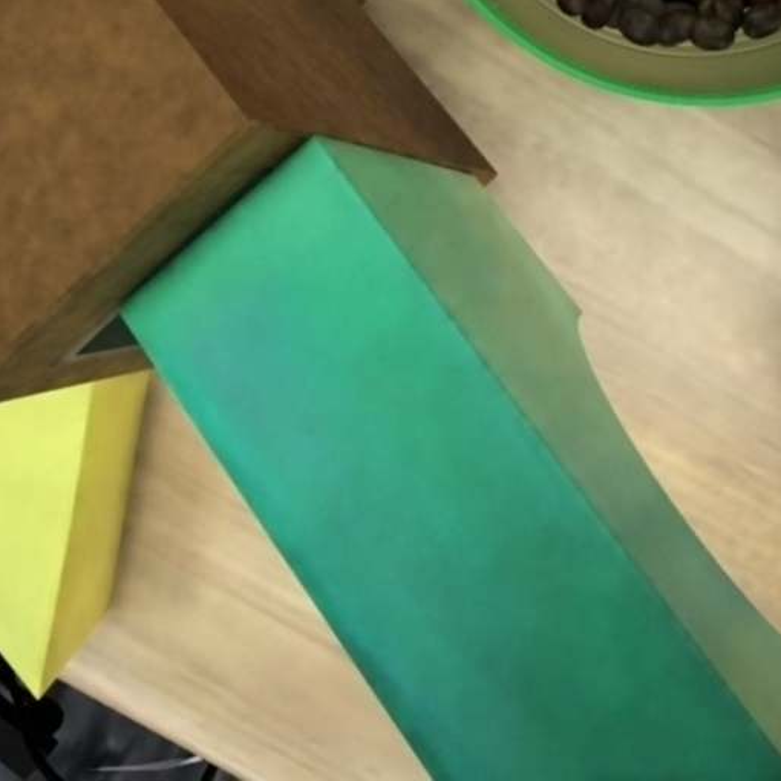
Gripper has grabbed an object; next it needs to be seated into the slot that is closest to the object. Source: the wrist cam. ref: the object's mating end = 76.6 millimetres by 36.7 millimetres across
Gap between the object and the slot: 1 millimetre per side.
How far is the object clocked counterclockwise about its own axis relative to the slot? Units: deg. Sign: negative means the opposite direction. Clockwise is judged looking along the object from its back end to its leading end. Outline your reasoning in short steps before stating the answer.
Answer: Across its leading end, its midline runs from (254, 293) to (411, 157)
Matched to the slot, that would run from (255, 293) to (410, 157)
So it's rolled about 1° clockwise
So: -1
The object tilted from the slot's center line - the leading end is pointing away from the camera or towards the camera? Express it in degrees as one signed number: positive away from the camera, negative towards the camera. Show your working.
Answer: If it were straight, the object would be seen about 74° from end-on
It's seen about 74° from end-on
Its back end leans 74 - 74 = 0°
So: 0
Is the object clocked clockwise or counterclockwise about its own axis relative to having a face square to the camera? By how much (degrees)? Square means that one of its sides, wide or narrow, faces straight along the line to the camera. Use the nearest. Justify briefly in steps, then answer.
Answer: Across its leading end, its midline runs from (254, 293) to (411, 157)
Square to the camera, that would run from (241, 292) to (418, 163)
So it's rolled about 19° counterclockwise
So: 19° counterclockwise
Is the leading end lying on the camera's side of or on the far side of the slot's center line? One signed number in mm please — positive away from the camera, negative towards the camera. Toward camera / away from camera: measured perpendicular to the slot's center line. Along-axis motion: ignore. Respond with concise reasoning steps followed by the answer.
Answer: Leading end at (331, 226), slot at (301, 259)
Gap along the axis ≈ 0.6 mm
Pushed straight in, it lands at (329, 223)
Its miss has a component of 12.1 px towards the camera
Scale that way ≈ 1.61 px/mm
Offset = 12.1 / 1.61 = 7.5 mm
So: -7.5
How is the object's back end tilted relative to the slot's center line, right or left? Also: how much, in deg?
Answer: 1° left
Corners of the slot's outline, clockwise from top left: (73, 356), (267, 174), (451, 196), (322, 311)
